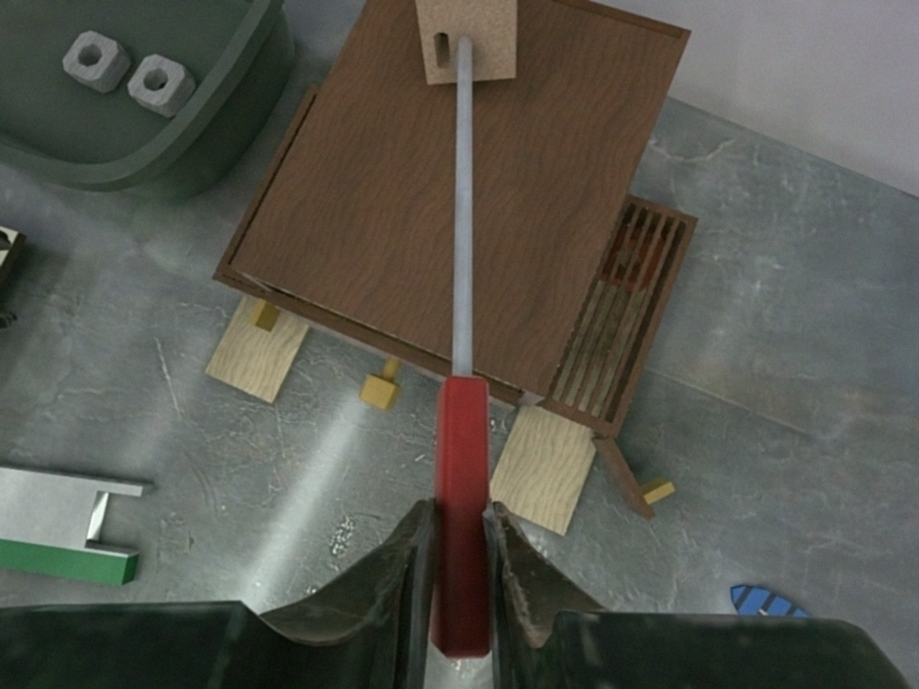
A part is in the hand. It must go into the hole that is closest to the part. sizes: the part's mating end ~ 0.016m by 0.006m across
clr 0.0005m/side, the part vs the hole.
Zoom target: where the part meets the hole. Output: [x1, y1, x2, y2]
[430, 0, 590, 160]
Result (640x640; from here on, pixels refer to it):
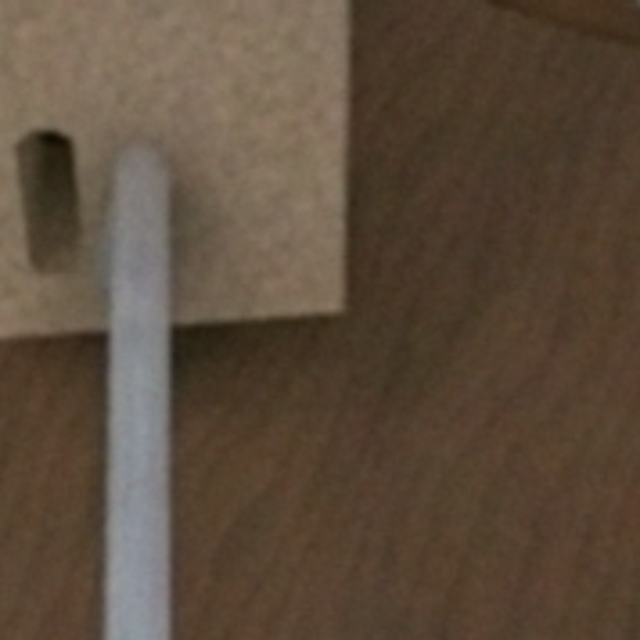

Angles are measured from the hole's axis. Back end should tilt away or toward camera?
toward

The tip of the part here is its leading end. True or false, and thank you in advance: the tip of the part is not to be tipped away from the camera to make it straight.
False

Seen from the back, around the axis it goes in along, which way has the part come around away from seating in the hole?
Clockwise
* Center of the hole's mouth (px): [50, 204]
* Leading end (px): [131, 211]
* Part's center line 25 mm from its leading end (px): [129, 357]
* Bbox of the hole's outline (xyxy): [16, 129, 84, 275]
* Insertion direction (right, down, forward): [0.00, -0.86, 0.51]
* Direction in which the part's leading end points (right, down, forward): [0.01, -0.91, 0.41]
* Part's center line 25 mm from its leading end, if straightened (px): [131, 334]
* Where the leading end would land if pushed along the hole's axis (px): [131, 197]
